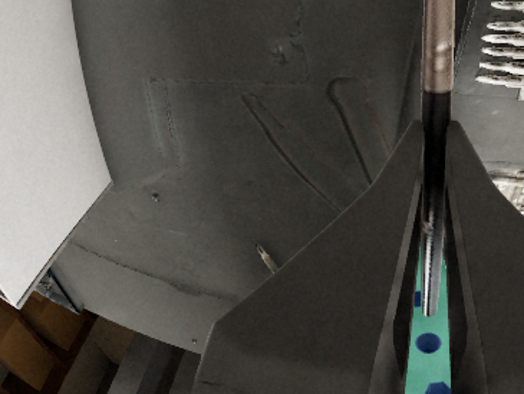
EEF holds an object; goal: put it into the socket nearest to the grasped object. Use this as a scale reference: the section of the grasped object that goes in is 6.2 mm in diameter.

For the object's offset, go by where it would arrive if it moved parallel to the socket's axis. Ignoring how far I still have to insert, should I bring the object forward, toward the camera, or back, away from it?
I should bring it forward.
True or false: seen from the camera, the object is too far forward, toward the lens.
False
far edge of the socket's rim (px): (428, 333)
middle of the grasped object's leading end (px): (429, 313)
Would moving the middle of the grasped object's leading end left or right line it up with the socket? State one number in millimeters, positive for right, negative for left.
0
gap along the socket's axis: 20 mm
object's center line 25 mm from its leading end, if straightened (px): (430, 276)
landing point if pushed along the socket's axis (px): (428, 337)
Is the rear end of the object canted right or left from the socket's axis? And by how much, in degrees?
0°
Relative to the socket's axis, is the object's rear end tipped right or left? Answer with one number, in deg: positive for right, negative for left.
0
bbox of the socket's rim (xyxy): [416, 333, 440, 352]
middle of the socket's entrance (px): (428, 342)
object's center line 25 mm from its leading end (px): (430, 275)
